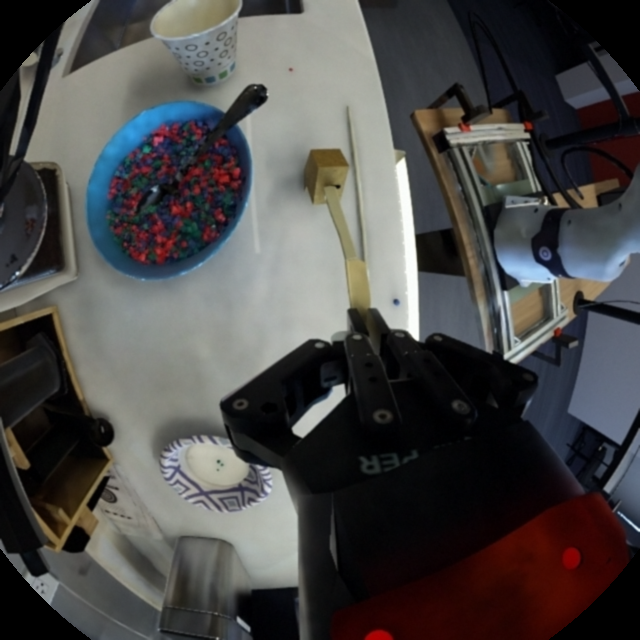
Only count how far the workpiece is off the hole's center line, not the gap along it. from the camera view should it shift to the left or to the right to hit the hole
to the right

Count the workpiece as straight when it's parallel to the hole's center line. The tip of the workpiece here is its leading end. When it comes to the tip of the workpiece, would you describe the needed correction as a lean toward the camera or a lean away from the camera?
Toward

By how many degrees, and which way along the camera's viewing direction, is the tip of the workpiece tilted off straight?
5° away from the camera

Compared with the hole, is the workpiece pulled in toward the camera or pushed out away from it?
Pulled in

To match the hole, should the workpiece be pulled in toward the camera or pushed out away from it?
Pushed out

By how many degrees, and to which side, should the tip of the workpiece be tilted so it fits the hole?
5° to the left

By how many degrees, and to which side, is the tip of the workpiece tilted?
5° to the right
